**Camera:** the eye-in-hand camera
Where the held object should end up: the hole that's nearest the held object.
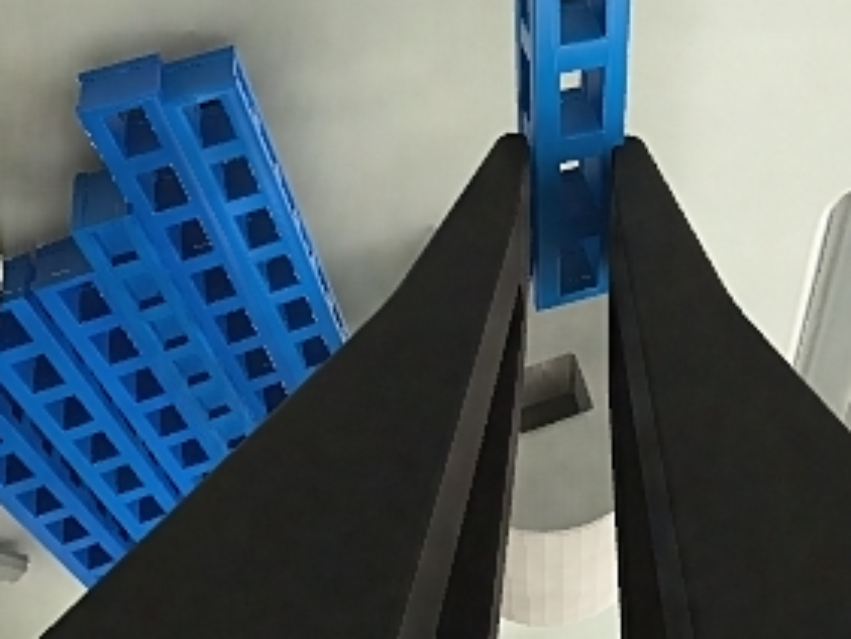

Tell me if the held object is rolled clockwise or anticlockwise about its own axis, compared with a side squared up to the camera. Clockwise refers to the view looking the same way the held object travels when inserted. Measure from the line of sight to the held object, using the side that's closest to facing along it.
Anticlockwise
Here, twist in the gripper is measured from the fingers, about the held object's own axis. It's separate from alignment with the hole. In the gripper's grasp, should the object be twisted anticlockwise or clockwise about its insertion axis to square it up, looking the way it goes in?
Clockwise
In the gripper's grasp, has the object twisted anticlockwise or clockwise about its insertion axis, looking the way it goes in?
Anticlockwise
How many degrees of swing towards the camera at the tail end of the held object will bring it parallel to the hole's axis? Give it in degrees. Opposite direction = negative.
+7.7
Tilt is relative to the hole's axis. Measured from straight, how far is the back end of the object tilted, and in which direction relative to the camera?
7.7°, away from the camera
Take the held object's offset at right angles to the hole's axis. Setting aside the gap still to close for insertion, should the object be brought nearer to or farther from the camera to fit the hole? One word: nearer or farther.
farther
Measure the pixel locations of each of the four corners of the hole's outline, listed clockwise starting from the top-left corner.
[502, 374], [574, 351], [594, 409], [519, 434]
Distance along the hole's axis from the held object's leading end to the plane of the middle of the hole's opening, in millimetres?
40.9 mm
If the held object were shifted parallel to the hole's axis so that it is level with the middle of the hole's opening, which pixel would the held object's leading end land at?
[568, 443]
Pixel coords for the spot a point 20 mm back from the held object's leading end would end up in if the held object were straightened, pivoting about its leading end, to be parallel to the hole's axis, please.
[569, 165]
